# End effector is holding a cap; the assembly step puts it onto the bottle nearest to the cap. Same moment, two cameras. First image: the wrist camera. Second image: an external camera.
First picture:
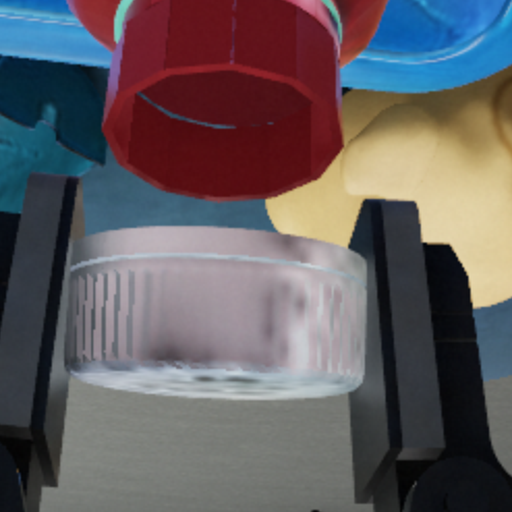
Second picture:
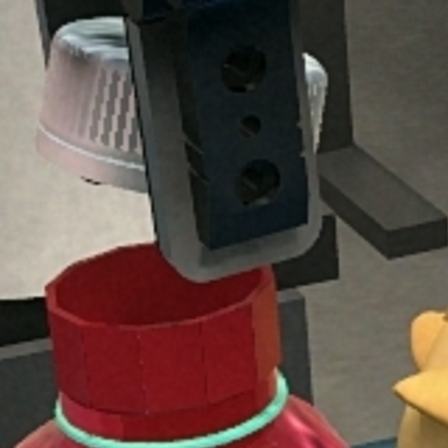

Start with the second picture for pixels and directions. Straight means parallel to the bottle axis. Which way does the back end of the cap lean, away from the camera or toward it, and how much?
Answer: Away from the camera, 5 degrees.
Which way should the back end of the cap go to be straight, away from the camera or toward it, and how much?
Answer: Toward the camera, 5 degrees.
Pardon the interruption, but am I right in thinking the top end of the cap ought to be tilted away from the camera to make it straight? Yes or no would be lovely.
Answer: No
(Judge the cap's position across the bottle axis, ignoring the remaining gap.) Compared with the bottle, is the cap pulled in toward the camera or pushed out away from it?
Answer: Pushed out
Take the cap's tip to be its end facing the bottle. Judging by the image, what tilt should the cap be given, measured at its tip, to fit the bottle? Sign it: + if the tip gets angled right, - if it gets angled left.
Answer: 15°
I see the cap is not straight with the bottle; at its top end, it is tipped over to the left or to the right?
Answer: It is tipped to the right.
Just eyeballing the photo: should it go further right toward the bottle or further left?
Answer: It should go further left.
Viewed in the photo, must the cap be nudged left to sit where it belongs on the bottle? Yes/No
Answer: Yes
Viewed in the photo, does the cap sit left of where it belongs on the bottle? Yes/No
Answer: No
